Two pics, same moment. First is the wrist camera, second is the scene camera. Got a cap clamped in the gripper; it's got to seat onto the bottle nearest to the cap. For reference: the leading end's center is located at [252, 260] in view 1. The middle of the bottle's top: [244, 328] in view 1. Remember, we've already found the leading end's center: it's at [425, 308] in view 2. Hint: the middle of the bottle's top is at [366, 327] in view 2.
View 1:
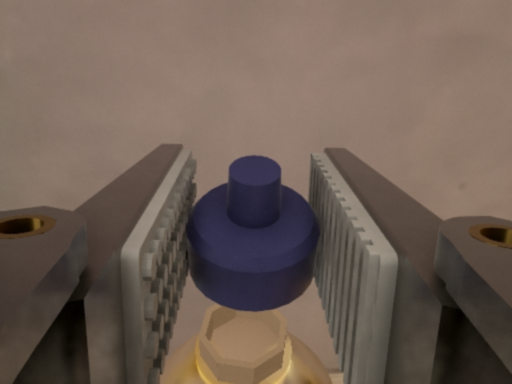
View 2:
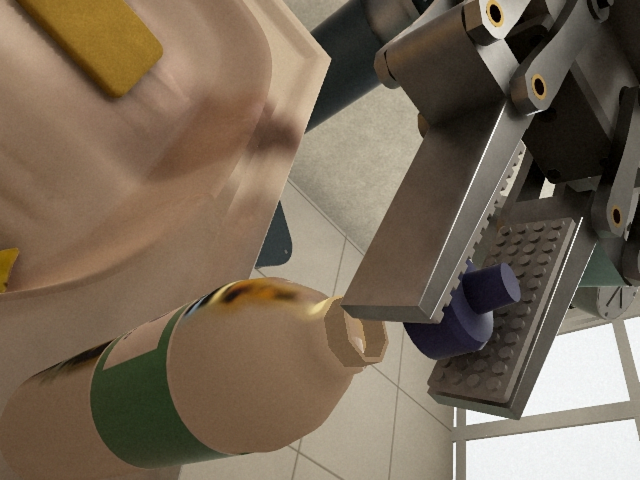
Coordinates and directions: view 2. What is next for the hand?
Move the cap 2.3 mm away from the camera. Then push it straight on.
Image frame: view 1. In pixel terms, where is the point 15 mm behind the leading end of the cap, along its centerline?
[254, 201]
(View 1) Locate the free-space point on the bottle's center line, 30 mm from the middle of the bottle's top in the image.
[244, 227]
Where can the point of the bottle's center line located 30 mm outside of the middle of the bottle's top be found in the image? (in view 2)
[467, 295]
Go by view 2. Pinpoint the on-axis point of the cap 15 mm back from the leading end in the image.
[481, 291]
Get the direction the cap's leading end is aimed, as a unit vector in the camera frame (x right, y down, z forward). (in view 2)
[-0.73, 0.35, 0.59]
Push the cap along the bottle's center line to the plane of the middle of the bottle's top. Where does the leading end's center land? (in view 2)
[362, 328]
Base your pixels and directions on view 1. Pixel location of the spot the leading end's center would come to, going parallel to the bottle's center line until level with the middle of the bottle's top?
[251, 322]
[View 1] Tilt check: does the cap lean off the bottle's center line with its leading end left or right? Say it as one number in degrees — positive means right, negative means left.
-1
